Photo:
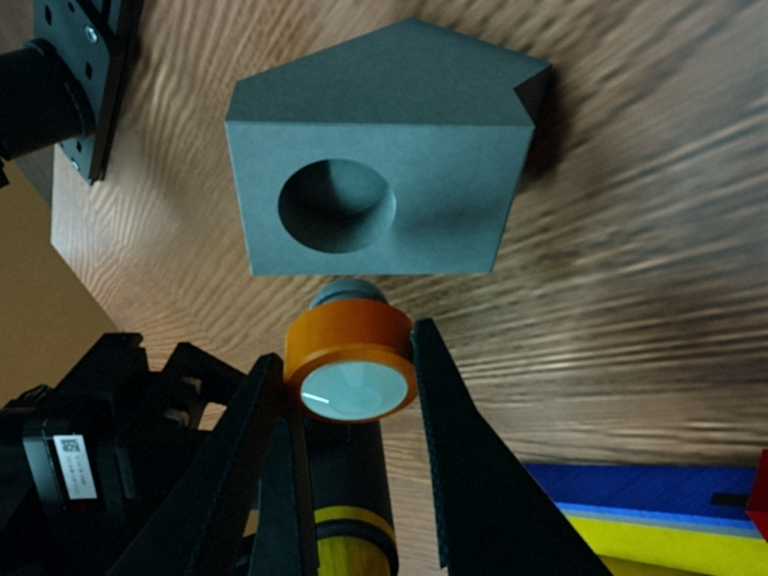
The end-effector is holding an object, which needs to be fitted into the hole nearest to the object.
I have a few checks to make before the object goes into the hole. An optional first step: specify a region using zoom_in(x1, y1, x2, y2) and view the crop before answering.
zoom_in(170, 100, 540, 470)
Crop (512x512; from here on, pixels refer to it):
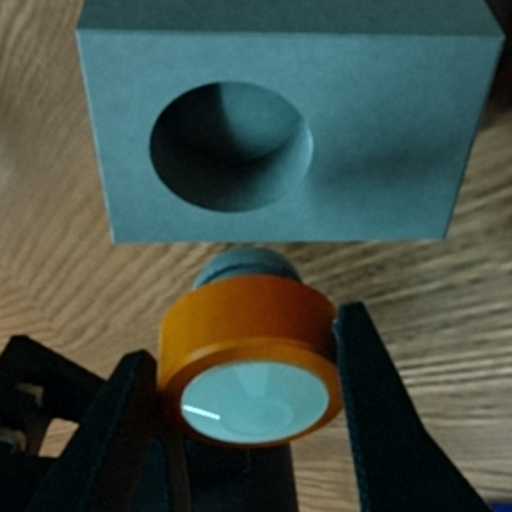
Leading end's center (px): (248, 278)
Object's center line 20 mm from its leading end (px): (253, 365)
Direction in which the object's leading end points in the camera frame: [-0.09, -0.72, 0.69]
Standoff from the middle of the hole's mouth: 26.1 mm
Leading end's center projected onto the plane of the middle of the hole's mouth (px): (244, 190)
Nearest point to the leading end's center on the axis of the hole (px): (233, 240)
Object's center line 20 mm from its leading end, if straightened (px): (252, 365)
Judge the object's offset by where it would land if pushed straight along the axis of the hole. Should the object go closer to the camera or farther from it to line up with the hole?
Closer
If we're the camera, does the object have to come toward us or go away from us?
toward us
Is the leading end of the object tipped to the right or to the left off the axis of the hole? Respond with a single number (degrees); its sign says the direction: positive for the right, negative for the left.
-1
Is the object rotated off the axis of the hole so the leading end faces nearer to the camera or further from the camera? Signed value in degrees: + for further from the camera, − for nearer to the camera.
0
